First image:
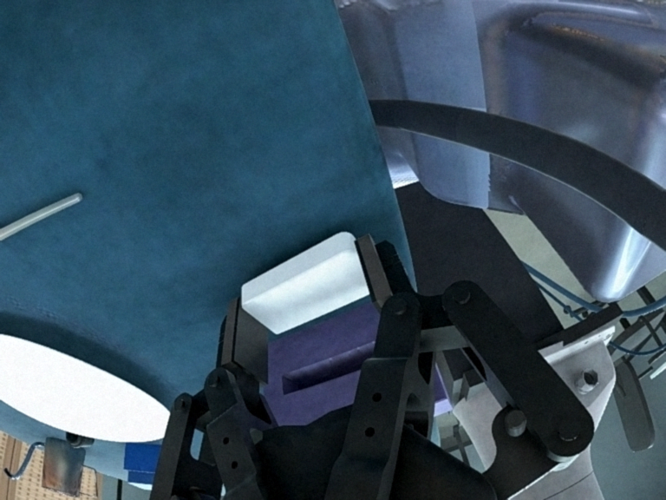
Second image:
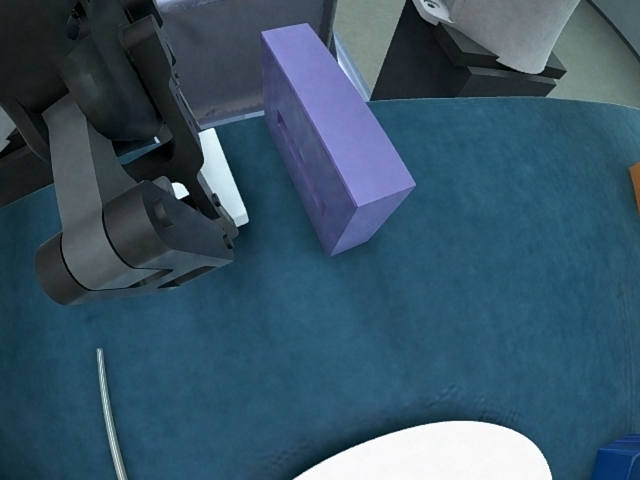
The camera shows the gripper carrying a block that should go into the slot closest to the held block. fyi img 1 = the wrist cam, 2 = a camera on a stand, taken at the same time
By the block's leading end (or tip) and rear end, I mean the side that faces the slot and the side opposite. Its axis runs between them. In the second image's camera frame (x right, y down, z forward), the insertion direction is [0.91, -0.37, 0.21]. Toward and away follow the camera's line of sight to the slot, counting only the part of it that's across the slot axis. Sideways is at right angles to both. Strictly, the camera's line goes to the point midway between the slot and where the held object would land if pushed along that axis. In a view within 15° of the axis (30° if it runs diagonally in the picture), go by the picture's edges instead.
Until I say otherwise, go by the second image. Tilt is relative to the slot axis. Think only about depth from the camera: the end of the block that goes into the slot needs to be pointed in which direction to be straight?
Toward the camera

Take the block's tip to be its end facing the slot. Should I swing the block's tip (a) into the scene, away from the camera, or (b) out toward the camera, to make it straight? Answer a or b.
b

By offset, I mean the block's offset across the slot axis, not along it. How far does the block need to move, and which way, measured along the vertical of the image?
5.7 mm toward the bottom

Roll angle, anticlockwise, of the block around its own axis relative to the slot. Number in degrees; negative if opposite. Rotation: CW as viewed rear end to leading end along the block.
1

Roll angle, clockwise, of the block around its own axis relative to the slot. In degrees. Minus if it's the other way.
-1

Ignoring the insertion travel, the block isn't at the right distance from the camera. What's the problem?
It's too far from the camera.

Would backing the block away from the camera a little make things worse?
Yes
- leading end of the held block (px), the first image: (324, 303)
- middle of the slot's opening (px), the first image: (328, 369)
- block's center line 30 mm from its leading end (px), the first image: (291, 268)
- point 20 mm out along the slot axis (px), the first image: (310, 355)
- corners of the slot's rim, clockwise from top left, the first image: (281, 374), (375, 340), (381, 362), (283, 395)
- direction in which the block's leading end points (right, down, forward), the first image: [0.43, 0.59, 0.68]
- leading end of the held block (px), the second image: (230, 172)
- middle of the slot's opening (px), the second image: (299, 160)
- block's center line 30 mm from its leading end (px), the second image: (176, 193)
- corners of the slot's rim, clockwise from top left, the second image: (277, 108), (326, 207), (322, 218), (277, 123)
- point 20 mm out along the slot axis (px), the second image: (258, 174)
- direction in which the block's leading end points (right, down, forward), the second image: [0.90, -0.37, 0.24]
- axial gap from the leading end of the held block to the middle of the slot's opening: 31.2 mm
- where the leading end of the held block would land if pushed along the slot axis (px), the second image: (285, 152)
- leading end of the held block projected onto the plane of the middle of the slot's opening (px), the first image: (350, 332)
